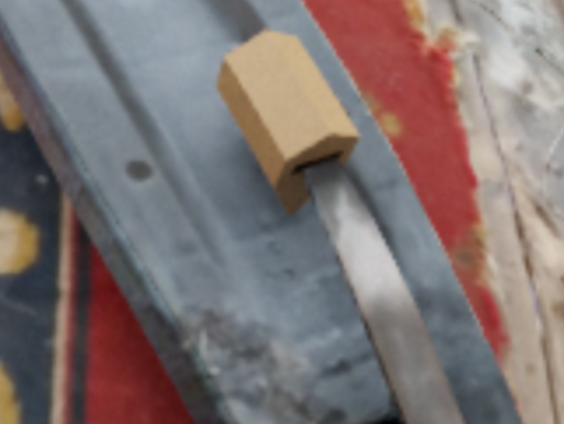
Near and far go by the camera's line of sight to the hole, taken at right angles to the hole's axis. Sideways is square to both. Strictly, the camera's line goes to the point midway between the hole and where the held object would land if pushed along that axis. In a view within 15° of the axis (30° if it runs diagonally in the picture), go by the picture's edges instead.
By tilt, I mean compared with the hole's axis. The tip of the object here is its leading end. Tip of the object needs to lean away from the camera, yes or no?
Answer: Yes

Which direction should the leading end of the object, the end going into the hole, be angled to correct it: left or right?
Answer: left

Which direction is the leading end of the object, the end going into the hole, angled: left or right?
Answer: right
